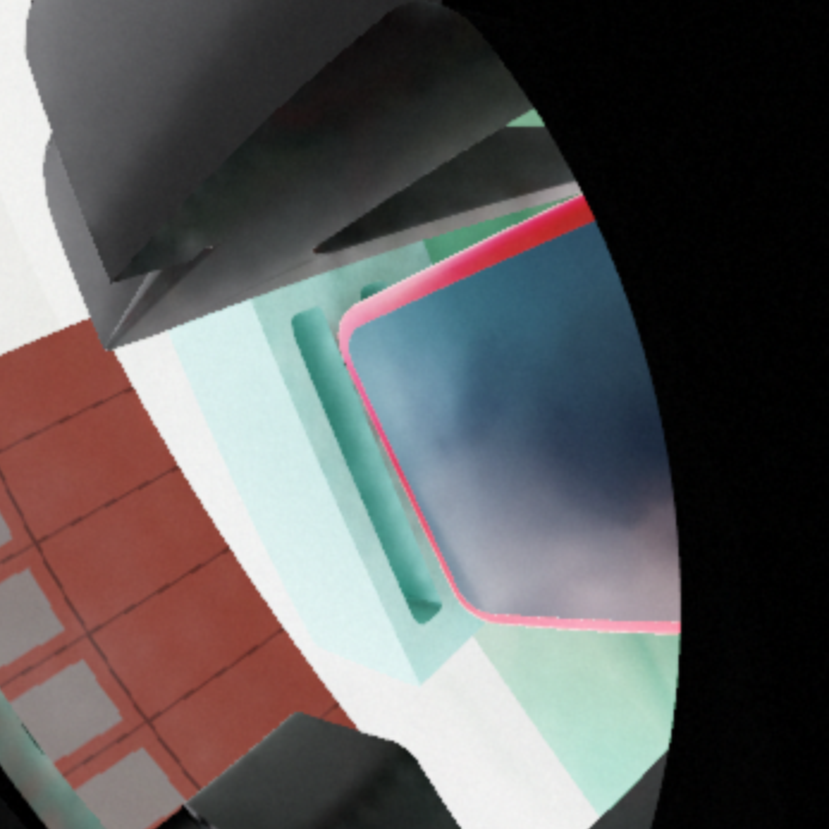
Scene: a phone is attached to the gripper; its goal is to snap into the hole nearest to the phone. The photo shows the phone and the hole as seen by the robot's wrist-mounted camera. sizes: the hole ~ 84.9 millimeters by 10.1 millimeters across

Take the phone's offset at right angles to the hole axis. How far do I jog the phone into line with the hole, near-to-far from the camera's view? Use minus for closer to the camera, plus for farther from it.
-7.2 mm
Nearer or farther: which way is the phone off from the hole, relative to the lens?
Farther
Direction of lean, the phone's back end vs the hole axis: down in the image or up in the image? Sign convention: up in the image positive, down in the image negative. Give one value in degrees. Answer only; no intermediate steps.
6
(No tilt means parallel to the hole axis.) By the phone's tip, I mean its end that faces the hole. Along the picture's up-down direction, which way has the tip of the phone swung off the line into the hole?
Downward
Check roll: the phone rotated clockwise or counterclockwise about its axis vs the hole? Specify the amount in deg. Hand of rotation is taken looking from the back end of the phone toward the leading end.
0°
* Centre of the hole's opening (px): [371, 477]
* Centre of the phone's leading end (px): [408, 475]
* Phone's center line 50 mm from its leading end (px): [585, 449]
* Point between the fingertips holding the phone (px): [769, 406]
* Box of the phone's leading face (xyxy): [331, 330, 475, 608]
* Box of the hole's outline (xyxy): [296, 310, 438, 623]
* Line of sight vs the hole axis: 38°
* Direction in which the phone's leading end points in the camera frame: [-0.62, 0.19, 0.76]
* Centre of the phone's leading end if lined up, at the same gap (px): [384, 478]
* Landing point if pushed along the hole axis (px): [394, 475]
